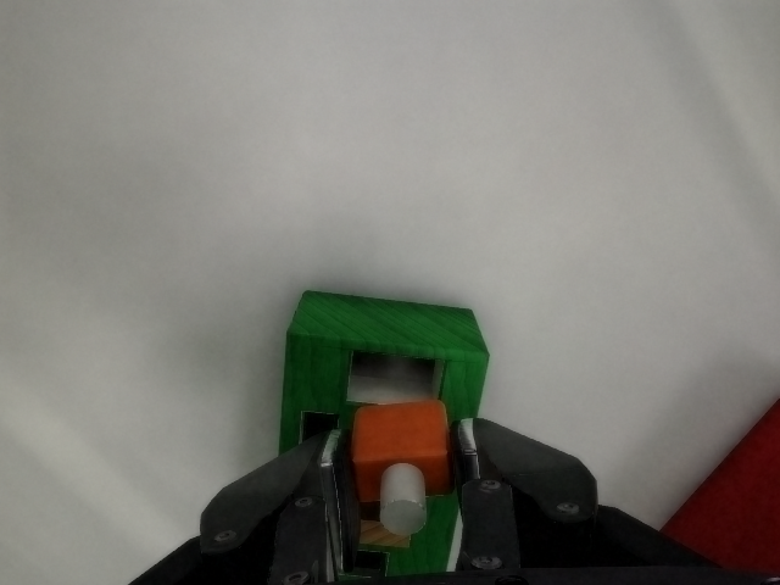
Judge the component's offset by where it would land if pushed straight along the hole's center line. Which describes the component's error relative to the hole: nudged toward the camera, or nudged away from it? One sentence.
It's nudged away from the camera.
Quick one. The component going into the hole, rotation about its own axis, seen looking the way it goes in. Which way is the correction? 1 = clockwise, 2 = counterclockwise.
1
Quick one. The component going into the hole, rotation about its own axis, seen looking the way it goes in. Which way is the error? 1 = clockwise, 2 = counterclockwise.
2
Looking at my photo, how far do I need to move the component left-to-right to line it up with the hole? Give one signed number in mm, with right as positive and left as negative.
-1.6 mm
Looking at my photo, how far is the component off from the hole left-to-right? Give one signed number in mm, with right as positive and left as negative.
+1.6 mm
